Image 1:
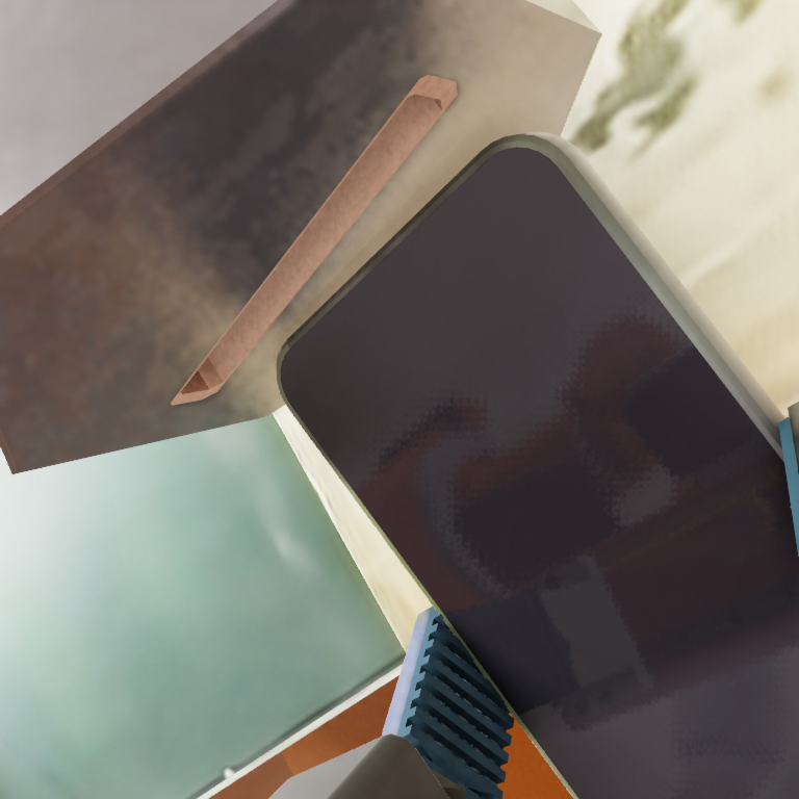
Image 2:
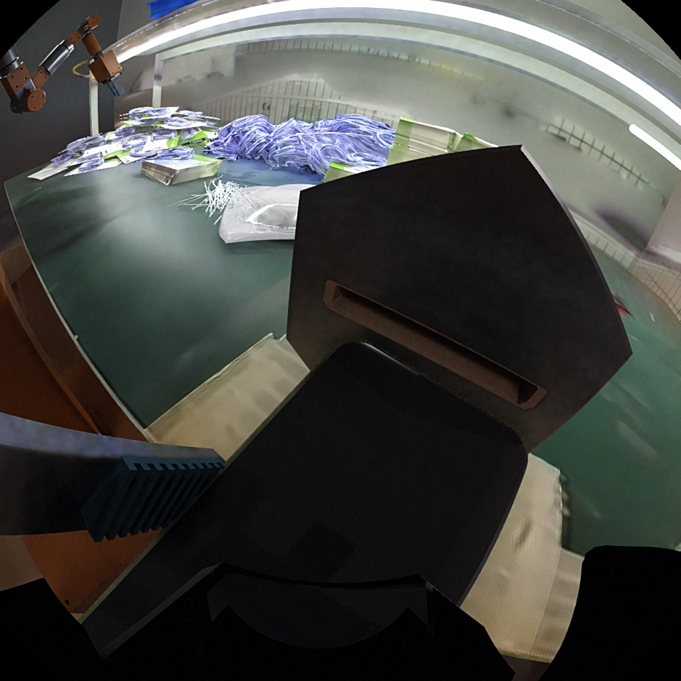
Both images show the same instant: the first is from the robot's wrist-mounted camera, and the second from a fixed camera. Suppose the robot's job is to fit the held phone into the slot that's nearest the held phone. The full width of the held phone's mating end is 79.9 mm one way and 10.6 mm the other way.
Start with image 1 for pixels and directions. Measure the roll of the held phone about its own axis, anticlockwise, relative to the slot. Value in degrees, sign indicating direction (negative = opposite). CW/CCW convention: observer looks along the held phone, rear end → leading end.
1

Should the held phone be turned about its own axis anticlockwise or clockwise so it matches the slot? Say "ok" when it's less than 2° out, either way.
ok

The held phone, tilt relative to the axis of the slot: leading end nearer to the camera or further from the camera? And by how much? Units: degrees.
12° nearer

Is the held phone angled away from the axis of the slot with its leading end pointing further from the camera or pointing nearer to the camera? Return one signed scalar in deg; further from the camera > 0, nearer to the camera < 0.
-12

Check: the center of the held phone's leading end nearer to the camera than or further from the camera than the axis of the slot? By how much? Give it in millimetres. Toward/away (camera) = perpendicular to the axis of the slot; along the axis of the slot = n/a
4.9 mm further

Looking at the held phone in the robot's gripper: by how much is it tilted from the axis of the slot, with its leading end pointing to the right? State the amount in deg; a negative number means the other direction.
-1

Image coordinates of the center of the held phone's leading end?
(385, 250)

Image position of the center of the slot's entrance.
(299, 263)

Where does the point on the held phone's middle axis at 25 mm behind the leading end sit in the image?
(463, 354)

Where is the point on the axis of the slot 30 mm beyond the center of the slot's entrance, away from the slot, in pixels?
(386, 389)

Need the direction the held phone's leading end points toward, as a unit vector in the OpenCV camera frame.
[-0.59, -0.80, 0.05]

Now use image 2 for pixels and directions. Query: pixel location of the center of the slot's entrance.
(433, 346)

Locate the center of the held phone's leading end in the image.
(440, 391)

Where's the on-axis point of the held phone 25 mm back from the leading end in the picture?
(406, 447)

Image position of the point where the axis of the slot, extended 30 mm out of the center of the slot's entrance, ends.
(404, 407)

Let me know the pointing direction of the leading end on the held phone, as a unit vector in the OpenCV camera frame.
[0.59, -0.63, 0.52]

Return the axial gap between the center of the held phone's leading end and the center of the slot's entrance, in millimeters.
5.8

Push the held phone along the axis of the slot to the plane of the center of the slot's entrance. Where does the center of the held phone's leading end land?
(444, 380)

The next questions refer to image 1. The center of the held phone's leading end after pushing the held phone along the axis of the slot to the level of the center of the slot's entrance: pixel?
(369, 227)

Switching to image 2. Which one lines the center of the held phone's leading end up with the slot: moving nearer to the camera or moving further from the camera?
nearer
